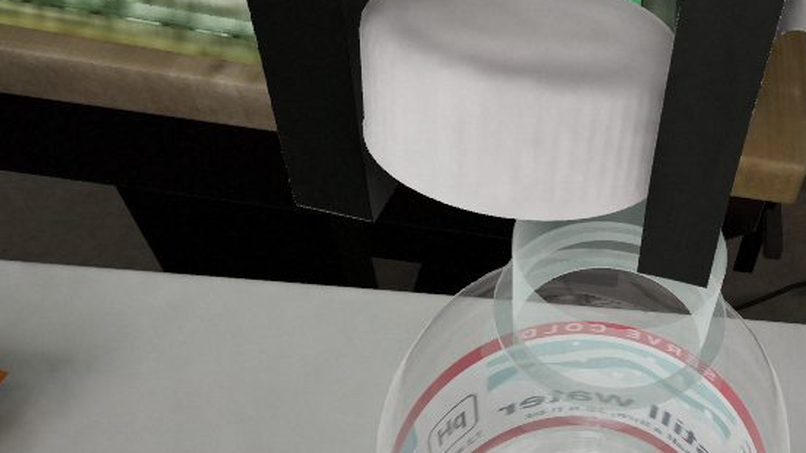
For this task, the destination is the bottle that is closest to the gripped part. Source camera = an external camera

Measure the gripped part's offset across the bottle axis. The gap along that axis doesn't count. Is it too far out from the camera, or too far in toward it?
Too far in toward the camera, 1 mm.

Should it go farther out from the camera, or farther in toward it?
Farther out from the camera, 1 mm.

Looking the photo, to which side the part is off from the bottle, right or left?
Left

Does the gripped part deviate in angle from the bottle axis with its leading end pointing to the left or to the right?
left

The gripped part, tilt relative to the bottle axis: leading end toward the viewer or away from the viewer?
toward

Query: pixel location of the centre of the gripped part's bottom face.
[524, 136]

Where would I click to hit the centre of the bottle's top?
[613, 304]

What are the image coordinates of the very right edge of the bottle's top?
[727, 314]

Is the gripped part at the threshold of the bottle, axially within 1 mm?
no

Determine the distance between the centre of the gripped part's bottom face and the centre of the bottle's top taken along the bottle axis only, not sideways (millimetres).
26 mm

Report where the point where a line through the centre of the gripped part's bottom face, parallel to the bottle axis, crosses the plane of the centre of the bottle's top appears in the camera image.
[522, 304]

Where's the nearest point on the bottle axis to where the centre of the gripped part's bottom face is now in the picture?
[639, 143]
